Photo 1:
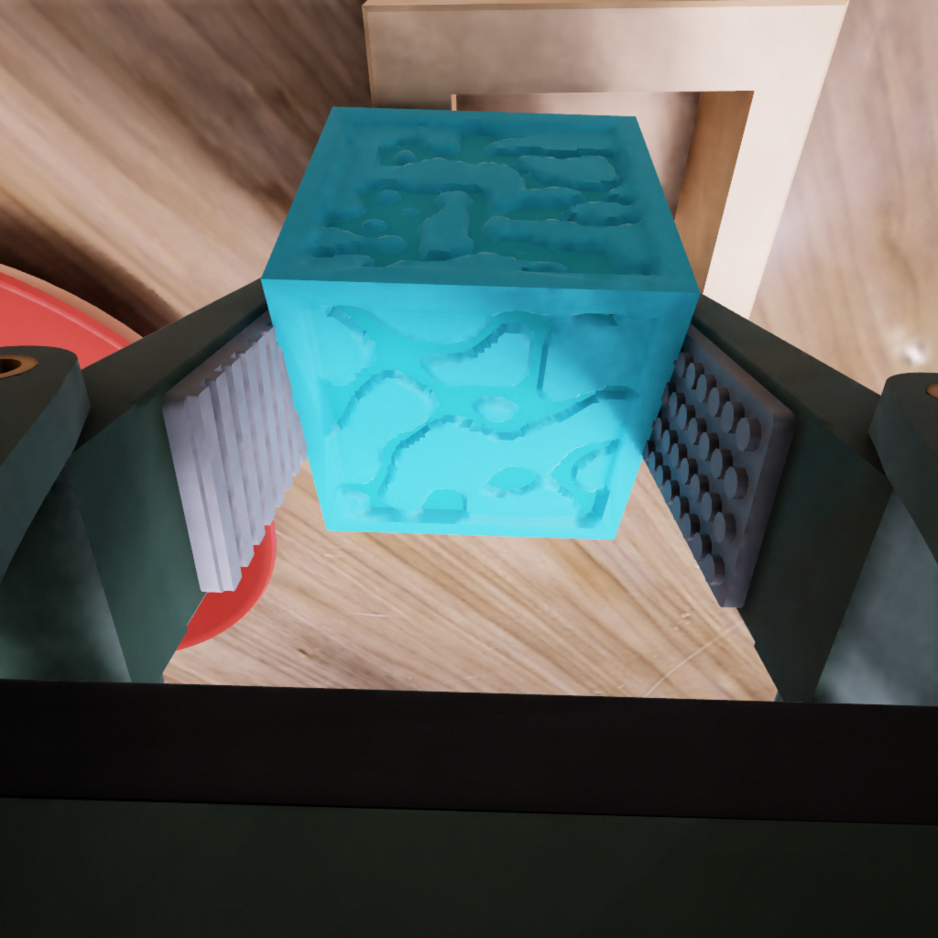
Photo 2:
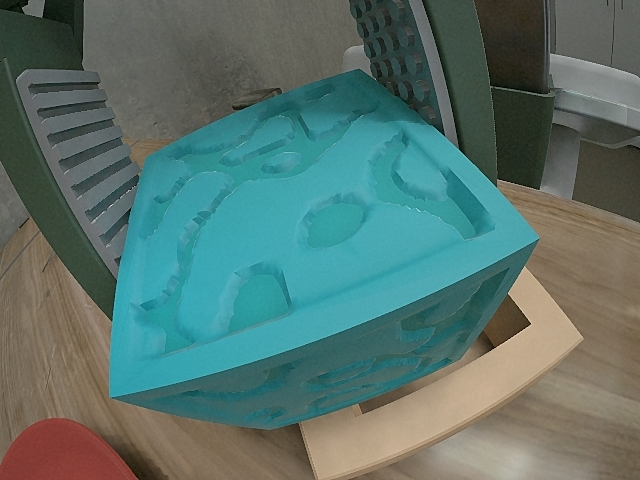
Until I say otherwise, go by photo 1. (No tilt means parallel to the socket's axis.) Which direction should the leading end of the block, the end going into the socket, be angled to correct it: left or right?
left

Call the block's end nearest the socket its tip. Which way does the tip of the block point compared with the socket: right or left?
Right

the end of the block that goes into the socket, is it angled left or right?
right

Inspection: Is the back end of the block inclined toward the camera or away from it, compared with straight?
The back end is inclined 7° away from the camera.

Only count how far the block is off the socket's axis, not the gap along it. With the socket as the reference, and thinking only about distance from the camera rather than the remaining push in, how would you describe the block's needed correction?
Further from the camera

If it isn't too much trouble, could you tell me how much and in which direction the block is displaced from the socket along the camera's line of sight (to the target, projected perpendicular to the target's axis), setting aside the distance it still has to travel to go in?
5.3 mm toward the camera

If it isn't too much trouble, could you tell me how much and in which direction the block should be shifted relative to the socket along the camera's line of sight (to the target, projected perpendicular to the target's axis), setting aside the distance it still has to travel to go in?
5.3 mm away from the camera

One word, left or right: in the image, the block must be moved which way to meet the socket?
right

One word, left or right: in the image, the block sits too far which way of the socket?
left

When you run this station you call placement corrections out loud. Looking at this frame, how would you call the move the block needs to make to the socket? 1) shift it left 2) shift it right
2

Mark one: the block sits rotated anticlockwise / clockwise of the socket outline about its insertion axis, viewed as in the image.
clockwise

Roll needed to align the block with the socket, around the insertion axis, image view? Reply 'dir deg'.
ccw 2
